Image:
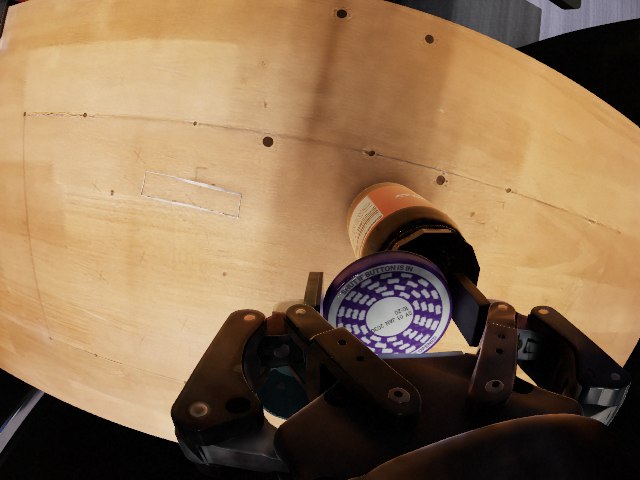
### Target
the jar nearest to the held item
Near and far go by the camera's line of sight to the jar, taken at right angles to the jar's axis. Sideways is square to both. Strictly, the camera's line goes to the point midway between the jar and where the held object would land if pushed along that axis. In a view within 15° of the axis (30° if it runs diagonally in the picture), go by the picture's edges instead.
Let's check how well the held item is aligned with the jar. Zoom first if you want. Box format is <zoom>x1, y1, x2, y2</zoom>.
<zoom>120, 110, 490, 480</zoom>
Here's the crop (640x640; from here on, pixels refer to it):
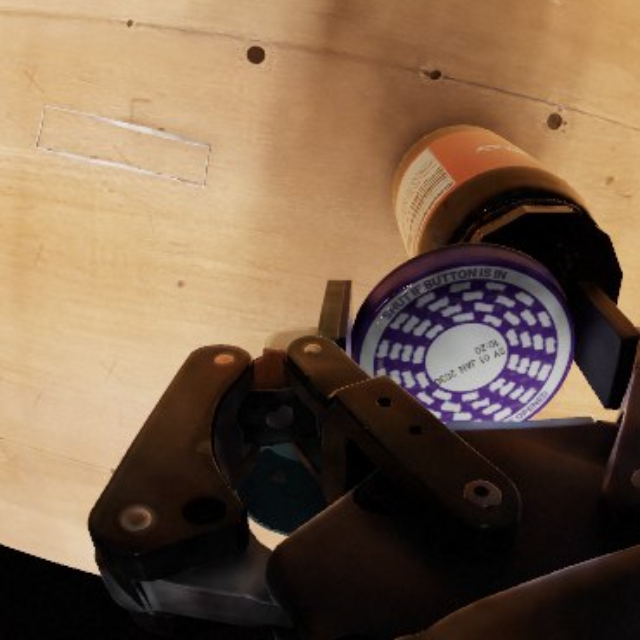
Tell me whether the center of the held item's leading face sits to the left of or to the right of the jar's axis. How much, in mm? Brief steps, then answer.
Leading end at [463, 345], jar at [539, 299]
Gap along the axis ≈ 12.6 mm
Pushed straight on, it lands at [454, 324]
Its miss has a component of 86.5 px left
Scale that way ≈ 3.14 px/mm
Offset = 86.5 / 3.14 = 27.5 mm
Final answer: left, 27.5 mm
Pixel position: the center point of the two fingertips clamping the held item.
[459, 303]
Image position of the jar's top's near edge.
[500, 223]
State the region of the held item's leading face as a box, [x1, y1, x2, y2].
[350, 242, 570, 428]
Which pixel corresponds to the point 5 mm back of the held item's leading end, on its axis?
[465, 354]
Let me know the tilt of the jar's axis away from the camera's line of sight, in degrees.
33 degrees
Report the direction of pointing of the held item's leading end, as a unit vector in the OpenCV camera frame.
[0.02, -0.37, 0.93]
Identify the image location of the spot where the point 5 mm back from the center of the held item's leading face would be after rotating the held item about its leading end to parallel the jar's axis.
[466, 353]
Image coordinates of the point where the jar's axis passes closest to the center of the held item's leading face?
[553, 317]
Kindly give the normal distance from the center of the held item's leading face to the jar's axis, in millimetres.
28.7 mm
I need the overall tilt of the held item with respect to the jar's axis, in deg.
4 degrees
